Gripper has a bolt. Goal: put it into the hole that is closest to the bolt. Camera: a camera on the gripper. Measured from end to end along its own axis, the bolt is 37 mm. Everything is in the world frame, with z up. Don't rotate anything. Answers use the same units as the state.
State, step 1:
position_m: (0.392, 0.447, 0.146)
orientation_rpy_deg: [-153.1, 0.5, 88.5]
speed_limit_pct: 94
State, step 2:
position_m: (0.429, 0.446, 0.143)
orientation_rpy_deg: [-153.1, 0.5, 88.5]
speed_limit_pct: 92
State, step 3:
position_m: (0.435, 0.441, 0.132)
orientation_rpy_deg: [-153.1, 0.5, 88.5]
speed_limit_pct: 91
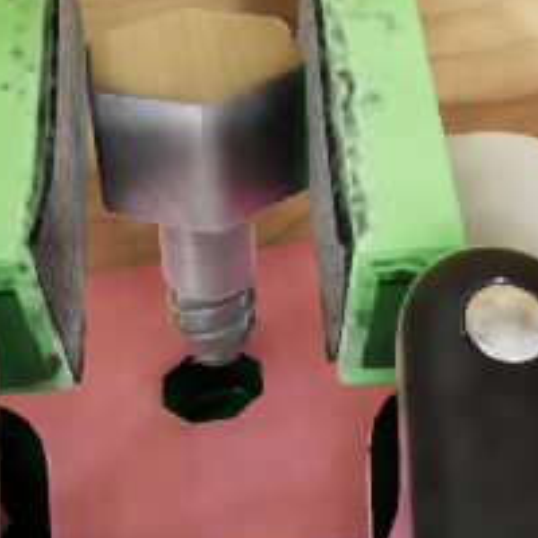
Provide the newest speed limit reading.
91%

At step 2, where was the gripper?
(0.429, 0.446, 0.143)
